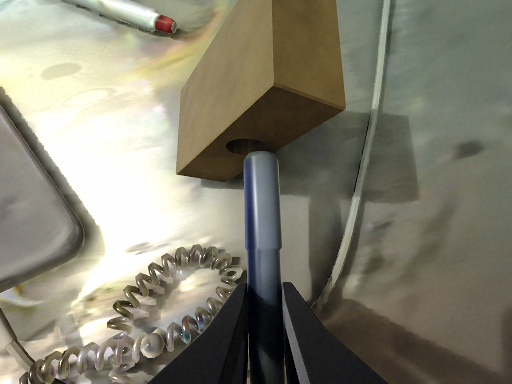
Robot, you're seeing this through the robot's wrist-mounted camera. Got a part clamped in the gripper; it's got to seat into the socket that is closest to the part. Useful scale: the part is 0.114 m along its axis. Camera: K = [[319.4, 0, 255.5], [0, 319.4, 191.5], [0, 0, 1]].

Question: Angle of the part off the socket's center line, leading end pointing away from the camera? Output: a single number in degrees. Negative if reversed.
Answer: -4
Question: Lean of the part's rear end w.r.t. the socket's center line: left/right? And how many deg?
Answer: Right, 1°
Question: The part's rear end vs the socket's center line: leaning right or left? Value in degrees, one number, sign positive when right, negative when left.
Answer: 1
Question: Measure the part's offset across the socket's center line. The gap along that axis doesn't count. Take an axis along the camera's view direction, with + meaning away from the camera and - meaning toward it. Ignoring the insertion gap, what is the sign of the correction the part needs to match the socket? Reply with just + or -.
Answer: -
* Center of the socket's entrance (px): (246, 147)
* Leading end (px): (260, 154)
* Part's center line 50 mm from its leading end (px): (264, 293)
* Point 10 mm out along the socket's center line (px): (246, 172)
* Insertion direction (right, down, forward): [-0.01, -0.96, 0.27]
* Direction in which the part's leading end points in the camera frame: [-0.03, -0.98, 0.20]
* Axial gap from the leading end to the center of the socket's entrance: 2.5 mm
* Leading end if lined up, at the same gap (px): (246, 153)
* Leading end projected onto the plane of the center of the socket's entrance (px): (260, 148)
